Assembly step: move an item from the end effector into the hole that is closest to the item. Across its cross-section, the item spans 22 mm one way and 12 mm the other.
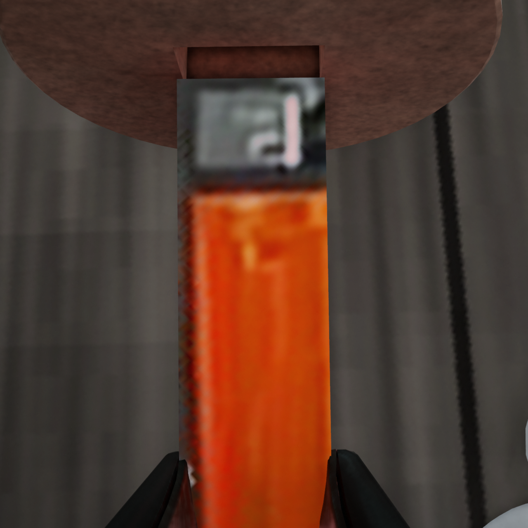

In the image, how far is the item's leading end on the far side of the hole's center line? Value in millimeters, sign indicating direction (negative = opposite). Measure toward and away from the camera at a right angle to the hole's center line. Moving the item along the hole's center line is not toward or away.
0
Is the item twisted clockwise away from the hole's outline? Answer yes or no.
Yes
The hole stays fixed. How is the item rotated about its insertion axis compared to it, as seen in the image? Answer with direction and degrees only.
clockwise 2 degrees
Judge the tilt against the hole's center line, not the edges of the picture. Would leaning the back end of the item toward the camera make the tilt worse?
No
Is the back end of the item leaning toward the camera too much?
No
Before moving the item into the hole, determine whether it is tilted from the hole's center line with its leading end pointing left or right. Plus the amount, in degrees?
left, 1 degree
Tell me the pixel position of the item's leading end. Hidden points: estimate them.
(251, 91)
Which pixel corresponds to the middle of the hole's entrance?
(250, 68)
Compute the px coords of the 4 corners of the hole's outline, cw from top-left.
(172, 47), (324, 45), (319, 87), (186, 88)
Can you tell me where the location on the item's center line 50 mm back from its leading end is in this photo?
(255, 409)
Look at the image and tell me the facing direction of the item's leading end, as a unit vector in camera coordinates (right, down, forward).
[-0.01, -1.00, 0.05]
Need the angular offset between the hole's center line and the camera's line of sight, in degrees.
60 degrees
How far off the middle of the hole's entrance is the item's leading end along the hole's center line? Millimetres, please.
4 mm
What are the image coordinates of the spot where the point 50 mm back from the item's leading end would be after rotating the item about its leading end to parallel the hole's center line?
(248, 416)
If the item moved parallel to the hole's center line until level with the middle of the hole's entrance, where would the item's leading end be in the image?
(251, 68)
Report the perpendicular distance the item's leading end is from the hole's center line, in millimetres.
0 mm
